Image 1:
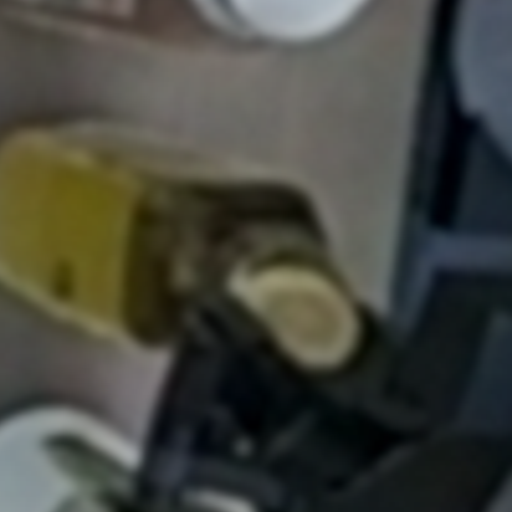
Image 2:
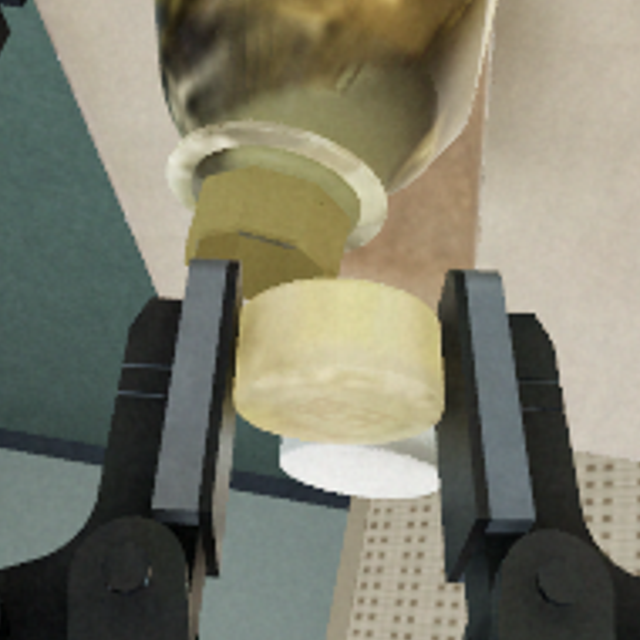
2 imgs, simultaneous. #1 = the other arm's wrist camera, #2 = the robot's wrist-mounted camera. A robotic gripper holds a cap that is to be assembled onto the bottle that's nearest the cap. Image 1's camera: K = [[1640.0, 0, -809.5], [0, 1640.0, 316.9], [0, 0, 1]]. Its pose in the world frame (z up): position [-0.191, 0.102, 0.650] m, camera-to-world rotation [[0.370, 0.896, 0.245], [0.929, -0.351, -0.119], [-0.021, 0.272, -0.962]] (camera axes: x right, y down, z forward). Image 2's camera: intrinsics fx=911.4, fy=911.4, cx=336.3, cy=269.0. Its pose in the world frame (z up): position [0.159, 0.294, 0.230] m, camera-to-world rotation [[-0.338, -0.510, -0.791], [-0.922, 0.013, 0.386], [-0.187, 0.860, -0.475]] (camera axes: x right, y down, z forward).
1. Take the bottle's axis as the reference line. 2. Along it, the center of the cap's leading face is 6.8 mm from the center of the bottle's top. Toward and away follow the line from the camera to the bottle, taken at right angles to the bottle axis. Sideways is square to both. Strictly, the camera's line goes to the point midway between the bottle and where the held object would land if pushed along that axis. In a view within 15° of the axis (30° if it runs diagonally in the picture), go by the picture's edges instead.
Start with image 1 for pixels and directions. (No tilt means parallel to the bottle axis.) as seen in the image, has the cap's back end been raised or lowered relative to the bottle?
it's been lowered.

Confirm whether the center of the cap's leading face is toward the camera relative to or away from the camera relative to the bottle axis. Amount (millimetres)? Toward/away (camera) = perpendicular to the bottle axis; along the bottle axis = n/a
Toward, 12 mm

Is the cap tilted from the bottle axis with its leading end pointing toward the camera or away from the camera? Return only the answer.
Away

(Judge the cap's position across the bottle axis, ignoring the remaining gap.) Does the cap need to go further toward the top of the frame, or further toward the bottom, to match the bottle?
Further toward the top

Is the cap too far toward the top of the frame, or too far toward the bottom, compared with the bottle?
Too far toward the bottom

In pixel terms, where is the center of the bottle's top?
(313, 307)

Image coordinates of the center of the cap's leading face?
(281, 315)

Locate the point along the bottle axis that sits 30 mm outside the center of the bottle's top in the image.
(380, 335)

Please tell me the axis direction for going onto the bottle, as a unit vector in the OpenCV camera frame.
[0.02, -0.27, 0.96]

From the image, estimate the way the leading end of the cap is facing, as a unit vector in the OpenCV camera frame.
[0.17, -0.28, 0.94]

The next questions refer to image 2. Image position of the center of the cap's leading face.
(338, 322)

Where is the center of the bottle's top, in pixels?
(259, 269)

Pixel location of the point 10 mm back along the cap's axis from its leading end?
(335, 386)

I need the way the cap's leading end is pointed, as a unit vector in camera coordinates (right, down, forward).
[0.04, -0.87, 0.49]

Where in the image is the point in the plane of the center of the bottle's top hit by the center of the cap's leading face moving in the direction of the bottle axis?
(346, 283)

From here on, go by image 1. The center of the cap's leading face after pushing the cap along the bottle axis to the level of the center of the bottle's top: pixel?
(267, 309)

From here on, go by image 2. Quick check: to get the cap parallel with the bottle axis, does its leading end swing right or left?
Right

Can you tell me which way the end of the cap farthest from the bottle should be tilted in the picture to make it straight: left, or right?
Left
